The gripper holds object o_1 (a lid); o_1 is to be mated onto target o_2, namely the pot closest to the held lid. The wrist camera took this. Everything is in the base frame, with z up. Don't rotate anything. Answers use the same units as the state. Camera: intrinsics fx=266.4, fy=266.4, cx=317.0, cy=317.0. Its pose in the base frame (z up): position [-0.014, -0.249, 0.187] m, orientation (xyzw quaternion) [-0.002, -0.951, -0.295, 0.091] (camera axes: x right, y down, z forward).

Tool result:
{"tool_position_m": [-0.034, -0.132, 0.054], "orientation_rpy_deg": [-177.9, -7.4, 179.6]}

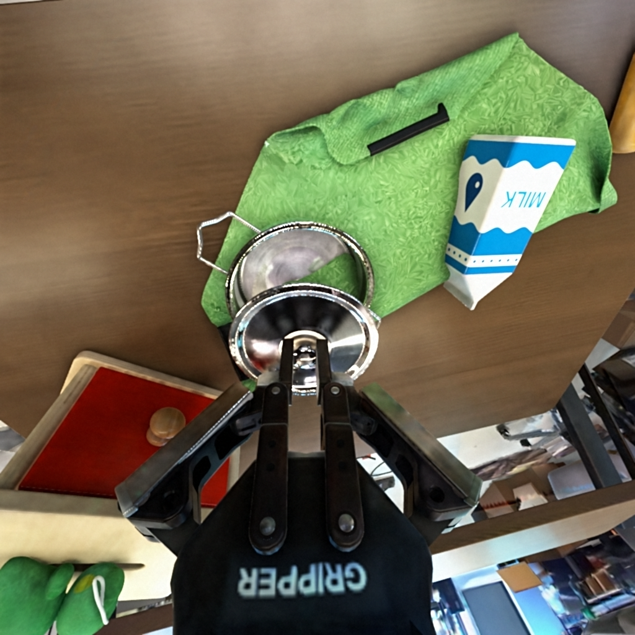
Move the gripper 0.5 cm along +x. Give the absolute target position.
[-0.029, -0.132, 0.054]

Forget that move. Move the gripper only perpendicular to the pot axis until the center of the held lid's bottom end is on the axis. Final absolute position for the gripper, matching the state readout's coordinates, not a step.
[-0.034, -0.162, 0.054]
